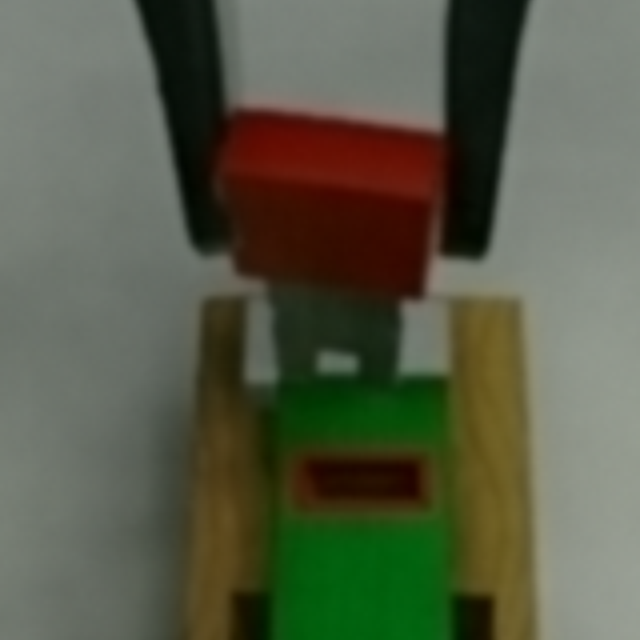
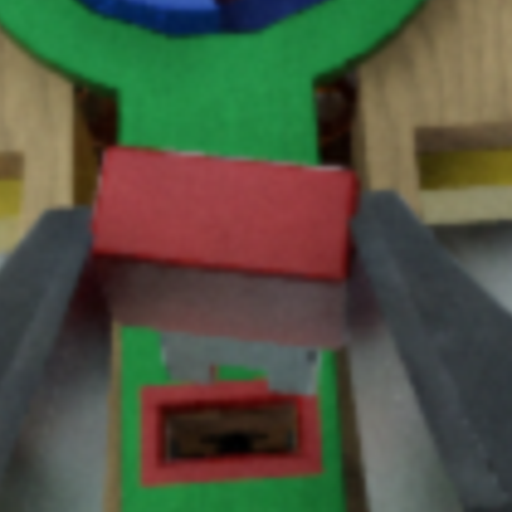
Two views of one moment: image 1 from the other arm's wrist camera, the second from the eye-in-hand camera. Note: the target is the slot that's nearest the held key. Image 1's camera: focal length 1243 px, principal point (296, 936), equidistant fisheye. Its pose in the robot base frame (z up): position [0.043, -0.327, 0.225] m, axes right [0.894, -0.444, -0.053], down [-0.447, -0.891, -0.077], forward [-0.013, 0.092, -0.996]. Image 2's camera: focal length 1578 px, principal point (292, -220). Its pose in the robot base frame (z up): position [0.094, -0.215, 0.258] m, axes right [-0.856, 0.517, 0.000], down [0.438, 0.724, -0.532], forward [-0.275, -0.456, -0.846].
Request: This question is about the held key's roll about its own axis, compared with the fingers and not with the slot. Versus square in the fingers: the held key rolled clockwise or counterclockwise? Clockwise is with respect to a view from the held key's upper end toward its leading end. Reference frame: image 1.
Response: Clockwise

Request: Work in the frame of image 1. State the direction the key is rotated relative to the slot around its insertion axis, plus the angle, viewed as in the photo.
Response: clockwise, 10°

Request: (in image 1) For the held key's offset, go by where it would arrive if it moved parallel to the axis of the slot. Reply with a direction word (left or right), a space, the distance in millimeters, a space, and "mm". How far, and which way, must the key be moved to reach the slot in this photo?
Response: right 3 mm

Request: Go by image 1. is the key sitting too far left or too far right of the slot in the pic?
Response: too far left

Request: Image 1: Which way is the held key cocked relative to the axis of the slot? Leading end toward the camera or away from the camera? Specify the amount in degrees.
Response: Away, 3°

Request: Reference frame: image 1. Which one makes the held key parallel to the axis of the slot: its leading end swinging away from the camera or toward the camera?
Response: Toward
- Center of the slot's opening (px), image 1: (361, 480)
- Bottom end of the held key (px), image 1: (339, 380)
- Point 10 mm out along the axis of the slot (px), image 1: (361, 453)
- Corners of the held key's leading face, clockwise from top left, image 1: (289, 362), (394, 378), (390, 400), (285, 383)
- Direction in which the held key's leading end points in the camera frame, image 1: [0.05, 0.03, 1.00]
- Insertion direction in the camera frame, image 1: [0.05, 0.08, 1.00]
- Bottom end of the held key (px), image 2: (246, 373)
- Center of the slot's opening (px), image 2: (230, 429)
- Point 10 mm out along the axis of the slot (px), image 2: (227, 414)
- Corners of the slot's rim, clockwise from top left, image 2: (160, 407), (297, 397), (300, 452), (162, 462)
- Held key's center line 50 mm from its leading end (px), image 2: (225, 218)
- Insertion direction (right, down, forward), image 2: [0.00, 0.53, 0.85]
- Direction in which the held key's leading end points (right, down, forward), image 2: [0.01, 0.57, 0.82]
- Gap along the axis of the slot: 32 mm
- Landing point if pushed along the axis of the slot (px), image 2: (252, 428)
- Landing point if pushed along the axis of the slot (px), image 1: (344, 480)
